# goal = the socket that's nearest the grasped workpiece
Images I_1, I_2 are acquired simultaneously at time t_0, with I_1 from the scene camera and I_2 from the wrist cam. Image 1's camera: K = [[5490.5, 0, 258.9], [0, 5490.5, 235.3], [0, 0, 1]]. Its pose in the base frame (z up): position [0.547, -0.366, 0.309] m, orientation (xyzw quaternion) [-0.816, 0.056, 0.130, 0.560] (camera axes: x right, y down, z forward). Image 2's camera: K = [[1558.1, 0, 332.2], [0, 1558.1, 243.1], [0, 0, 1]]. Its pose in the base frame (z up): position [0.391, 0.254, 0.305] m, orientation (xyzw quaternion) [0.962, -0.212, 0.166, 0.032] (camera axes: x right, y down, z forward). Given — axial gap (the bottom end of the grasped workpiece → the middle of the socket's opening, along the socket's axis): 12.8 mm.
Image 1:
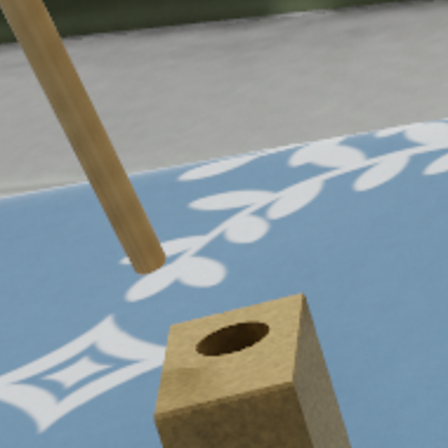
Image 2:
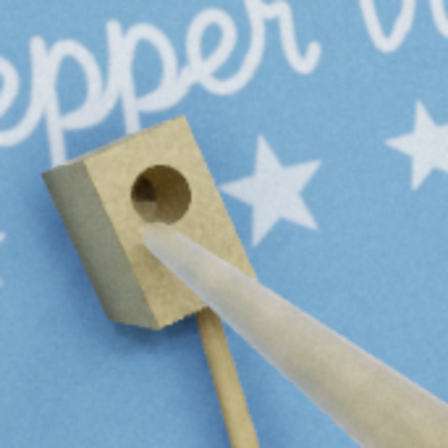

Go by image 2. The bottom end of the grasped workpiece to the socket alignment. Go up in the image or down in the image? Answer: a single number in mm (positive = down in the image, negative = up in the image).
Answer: -6.3
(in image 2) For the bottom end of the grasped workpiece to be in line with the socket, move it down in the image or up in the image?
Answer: up
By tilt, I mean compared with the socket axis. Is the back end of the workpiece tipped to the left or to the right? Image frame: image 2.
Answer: left
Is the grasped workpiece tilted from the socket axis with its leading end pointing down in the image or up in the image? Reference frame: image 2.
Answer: up
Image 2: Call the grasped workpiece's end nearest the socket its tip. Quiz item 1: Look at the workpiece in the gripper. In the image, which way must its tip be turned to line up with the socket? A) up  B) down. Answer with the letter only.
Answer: B
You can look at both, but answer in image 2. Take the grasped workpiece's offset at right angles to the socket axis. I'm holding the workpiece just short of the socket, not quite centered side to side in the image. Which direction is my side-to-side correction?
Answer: Rightward.
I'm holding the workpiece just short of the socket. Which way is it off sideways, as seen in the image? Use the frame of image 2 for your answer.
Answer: Left.
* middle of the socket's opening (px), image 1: (232, 338)
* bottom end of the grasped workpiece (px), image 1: (152, 267)
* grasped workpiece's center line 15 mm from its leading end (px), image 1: (99, 160)
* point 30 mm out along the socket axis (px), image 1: (162, 111)
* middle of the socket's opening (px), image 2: (161, 195)
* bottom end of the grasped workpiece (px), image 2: (156, 236)
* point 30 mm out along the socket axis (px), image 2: (213, 187)
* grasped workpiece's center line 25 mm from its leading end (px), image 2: (182, 256)
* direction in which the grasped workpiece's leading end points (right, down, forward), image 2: [-0.24, -0.11, 0.97]
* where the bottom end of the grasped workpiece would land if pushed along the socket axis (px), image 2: (137, 237)
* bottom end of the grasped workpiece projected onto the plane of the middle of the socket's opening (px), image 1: (182, 363)
